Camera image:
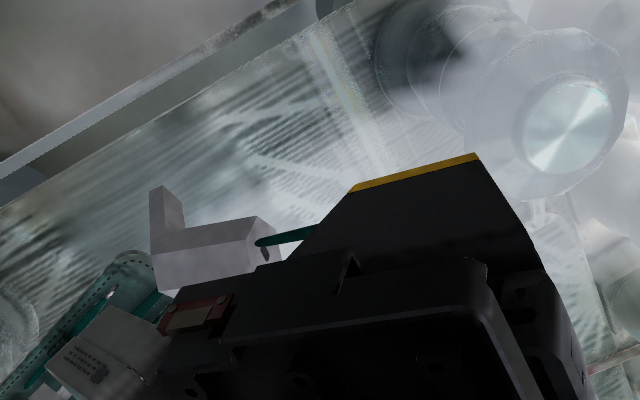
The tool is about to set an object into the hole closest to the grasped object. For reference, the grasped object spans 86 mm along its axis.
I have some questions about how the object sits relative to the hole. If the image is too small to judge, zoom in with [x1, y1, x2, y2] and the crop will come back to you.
[200, 190, 330, 320]
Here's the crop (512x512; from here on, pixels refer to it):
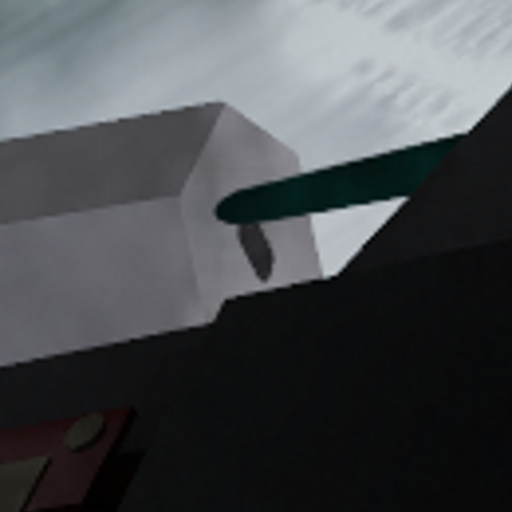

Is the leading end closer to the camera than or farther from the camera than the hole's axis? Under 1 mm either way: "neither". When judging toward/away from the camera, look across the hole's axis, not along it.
Closer

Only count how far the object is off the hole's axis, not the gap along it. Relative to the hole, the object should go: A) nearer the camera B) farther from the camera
B

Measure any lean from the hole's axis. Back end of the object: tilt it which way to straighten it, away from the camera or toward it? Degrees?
Away from the camera, 9°

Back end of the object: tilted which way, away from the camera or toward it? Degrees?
Toward the camera, 9°
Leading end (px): (220, 212)
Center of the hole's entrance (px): (256, 245)
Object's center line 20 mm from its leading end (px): (396, 173)
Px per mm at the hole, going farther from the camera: 5.2
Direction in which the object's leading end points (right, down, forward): [-0.82, 0.21, 0.53]
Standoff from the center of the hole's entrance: 1.0 mm
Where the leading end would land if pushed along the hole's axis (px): (211, 214)
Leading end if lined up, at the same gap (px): (265, 244)
